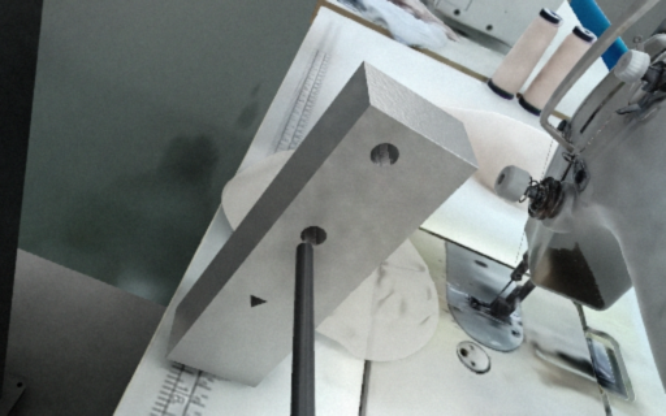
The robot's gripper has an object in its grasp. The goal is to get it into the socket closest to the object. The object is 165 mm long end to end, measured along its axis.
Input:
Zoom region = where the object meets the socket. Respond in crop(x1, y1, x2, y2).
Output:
crop(250, 190, 390, 330)
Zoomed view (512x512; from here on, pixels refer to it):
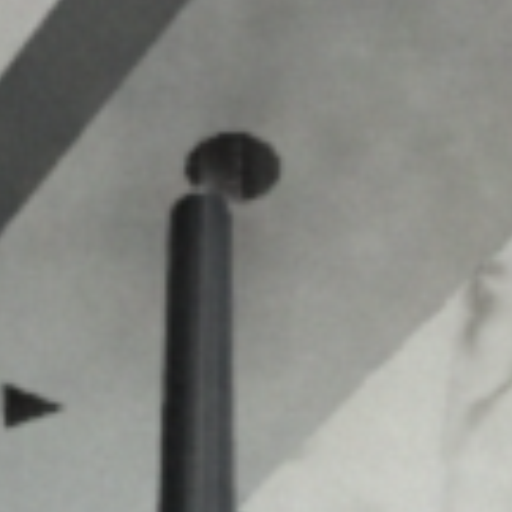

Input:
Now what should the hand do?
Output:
Swing the object's rear end 11° away from the camera, pivoting on its leading end. Shift the object 4 mm right. Then guide it straight in.
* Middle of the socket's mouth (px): (233,168)
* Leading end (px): (199,219)
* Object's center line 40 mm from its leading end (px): (198,455)
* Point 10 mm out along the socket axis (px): (233,231)
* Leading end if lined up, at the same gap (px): (233,215)
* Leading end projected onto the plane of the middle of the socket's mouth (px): (200,171)
